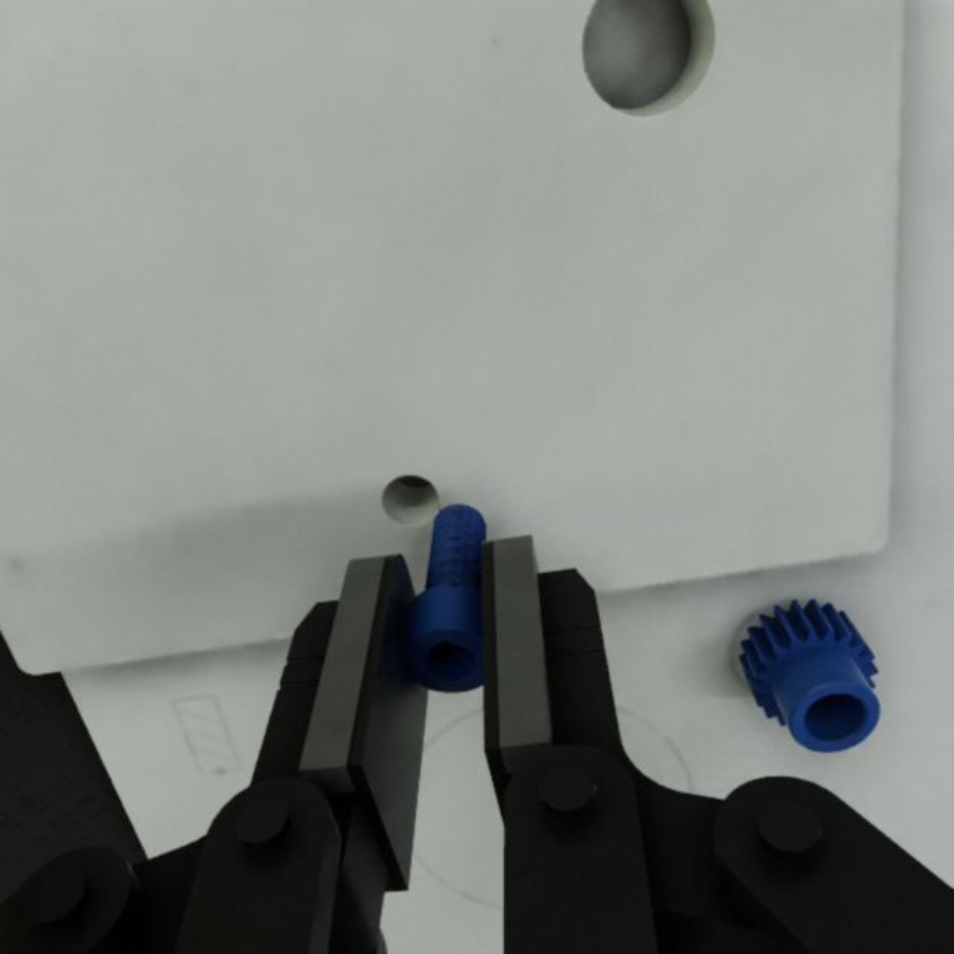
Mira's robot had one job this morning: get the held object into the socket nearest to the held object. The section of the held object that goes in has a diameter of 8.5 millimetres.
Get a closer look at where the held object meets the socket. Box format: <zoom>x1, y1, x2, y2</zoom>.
<zoom>350, 460, 610, 720</zoom>
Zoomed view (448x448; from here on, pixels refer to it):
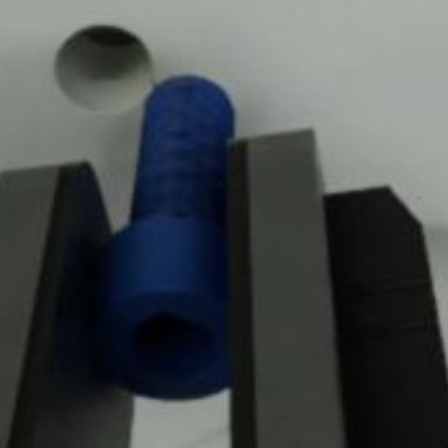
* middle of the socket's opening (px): (104, 70)
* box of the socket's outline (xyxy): [56, 27, 152, 113]
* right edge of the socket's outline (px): (152, 75)
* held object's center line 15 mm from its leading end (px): (182, 229)
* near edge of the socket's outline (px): (107, 26)
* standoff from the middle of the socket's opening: 5 mm
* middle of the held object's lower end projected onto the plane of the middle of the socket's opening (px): (190, 85)
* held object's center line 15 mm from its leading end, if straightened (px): (186, 199)
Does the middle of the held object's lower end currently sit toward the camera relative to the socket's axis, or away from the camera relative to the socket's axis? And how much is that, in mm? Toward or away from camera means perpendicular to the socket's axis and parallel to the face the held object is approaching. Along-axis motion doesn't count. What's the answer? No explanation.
1 mm away
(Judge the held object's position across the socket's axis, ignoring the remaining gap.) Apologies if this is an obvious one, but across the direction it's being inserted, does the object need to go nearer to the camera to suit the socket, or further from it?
nearer
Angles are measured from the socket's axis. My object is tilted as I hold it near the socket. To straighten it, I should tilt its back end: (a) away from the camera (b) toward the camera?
b
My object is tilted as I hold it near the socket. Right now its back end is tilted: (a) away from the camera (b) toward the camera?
a
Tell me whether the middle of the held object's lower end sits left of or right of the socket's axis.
right
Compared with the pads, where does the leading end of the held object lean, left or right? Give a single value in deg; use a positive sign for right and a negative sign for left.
1.8
